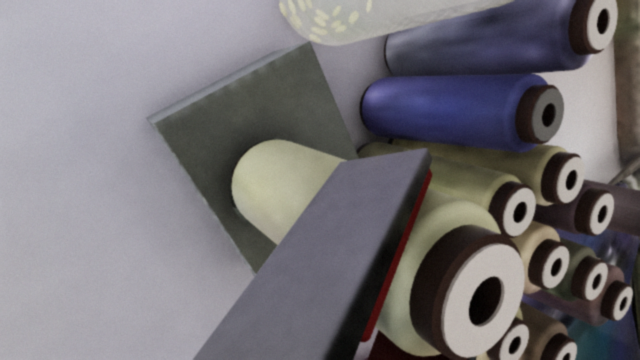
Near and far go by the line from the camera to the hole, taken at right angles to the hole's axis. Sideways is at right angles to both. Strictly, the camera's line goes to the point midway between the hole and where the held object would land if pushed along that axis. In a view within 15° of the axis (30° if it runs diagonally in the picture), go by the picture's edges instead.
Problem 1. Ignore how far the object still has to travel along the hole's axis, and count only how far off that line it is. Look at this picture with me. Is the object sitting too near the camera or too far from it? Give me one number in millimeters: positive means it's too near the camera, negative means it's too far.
+6 mm
